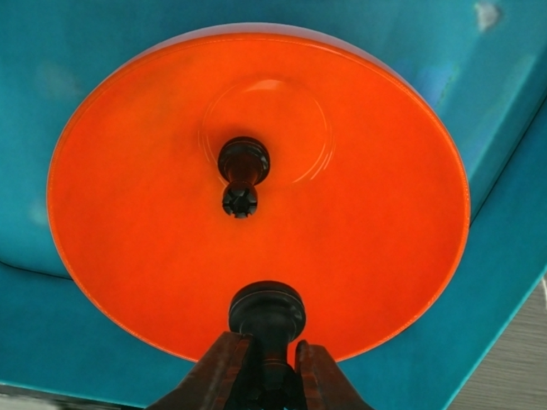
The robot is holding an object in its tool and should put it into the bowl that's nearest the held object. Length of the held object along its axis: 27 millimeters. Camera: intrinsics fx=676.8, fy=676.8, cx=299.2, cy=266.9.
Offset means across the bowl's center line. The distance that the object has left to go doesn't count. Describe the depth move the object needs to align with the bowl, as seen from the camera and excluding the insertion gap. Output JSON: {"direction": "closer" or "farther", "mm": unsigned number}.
{"direction": "farther", "mm": 6.0}
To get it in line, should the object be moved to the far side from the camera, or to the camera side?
To the far side from the camera, 6.0 mm.
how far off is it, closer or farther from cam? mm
closer, 6.0 mm
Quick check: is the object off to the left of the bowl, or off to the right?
It's off to the right.
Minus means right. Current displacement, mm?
-2.6 mm
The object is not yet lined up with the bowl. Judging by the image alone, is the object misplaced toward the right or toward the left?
Toward the right
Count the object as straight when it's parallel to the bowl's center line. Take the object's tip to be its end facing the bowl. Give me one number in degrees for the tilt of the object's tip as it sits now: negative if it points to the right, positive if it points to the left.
+5°
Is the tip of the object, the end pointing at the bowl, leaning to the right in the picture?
No
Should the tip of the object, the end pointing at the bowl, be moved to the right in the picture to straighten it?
Yes
